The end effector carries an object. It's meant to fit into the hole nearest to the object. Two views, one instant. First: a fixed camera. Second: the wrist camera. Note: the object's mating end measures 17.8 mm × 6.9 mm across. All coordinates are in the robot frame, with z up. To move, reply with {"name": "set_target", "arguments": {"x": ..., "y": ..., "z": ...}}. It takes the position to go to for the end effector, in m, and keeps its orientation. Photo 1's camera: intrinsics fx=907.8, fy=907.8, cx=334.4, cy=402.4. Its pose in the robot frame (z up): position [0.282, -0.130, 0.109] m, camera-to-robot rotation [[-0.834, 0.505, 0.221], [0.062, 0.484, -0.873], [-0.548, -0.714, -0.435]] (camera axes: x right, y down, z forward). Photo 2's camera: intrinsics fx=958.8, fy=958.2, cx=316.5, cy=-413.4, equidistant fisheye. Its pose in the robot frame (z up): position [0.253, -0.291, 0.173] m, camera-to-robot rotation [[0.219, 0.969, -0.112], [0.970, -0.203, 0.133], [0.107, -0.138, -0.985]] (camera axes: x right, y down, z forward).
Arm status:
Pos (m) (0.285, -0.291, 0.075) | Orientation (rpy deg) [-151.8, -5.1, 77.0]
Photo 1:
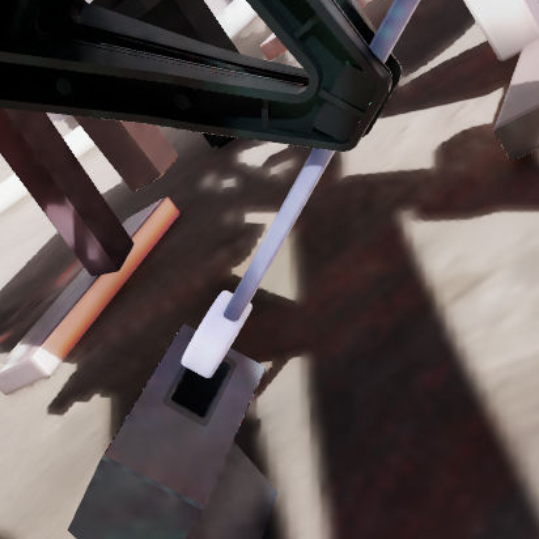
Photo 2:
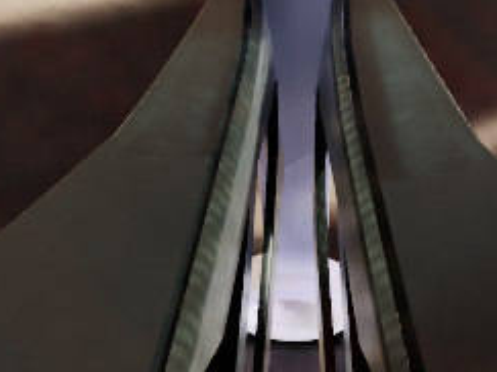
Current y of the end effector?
-0.291
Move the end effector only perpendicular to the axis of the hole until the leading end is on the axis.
{"name": "set_target", "arguments": {"x": 0.284, "y": -0.291, "z": 0.073}}
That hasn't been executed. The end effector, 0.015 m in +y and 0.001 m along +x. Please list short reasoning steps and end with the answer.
Now at (0.285, -0.291, 0.075)
Move by (0.001, 0.015, 0.000)
x: 0.285 + 0.001 = 0.286
y: -0.291 + 0.015 = -0.276
z: 0.075 + 0.000 = 0.075
=> {"name": "set_target", "arguments": {"x": 0.286, "y": -0.276, "z": 0.075}}
